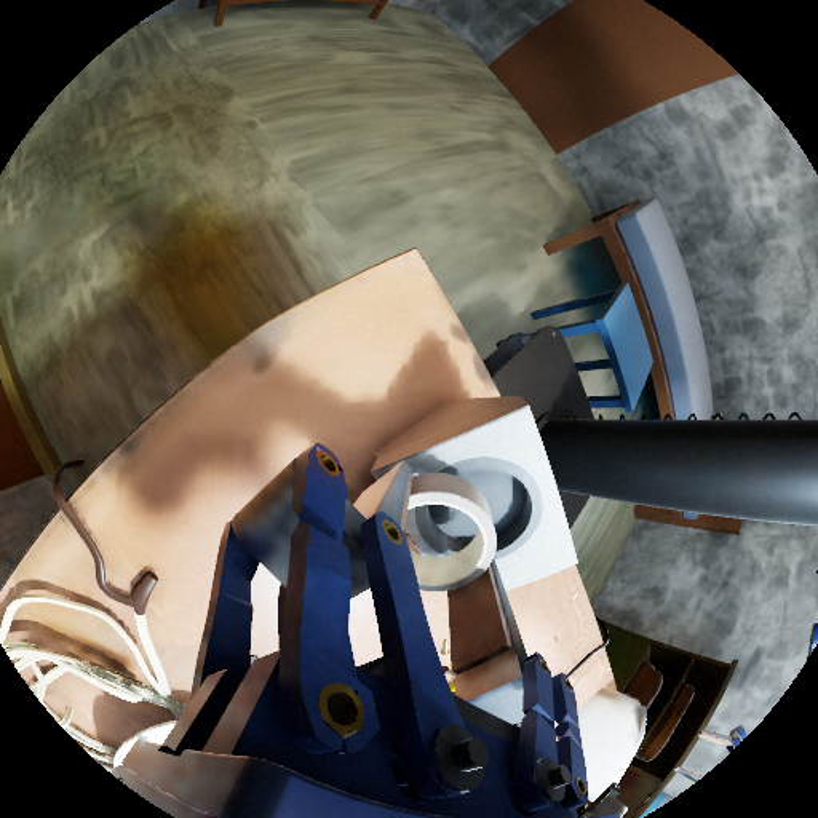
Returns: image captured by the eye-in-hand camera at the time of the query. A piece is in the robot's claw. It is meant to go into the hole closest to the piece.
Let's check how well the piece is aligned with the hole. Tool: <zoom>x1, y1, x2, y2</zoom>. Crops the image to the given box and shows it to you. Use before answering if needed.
<zoom>240, 320, 600, 680</zoom>
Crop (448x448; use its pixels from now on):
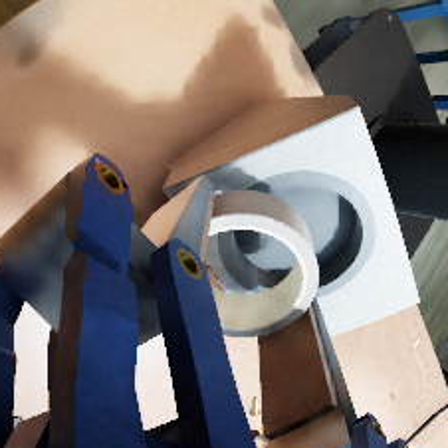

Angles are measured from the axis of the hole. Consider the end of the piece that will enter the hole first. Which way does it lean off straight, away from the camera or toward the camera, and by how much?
Away from the camera, 5°

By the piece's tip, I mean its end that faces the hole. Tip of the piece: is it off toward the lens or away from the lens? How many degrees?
Away from the lens, 5°

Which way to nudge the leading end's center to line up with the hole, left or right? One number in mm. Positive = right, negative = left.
19.0

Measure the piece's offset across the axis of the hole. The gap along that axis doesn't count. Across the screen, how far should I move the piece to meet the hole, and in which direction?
19.0 mm to the right

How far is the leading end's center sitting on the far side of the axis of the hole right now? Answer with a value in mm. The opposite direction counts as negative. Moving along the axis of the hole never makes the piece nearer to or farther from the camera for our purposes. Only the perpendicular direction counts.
-2.7

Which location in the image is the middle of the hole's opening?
(298, 243)

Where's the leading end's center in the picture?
(243, 252)

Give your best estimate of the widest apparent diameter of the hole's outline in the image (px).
132 px

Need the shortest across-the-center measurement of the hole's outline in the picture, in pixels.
107 px

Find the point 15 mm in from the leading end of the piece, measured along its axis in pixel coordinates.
(241, 276)

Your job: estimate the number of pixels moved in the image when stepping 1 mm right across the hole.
2.8

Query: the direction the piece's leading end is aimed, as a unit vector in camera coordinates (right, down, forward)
[0.10, -0.18, 0.98]

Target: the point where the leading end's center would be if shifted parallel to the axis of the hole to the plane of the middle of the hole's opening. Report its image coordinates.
(243, 240)

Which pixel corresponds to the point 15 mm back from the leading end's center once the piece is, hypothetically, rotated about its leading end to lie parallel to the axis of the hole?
(241, 280)
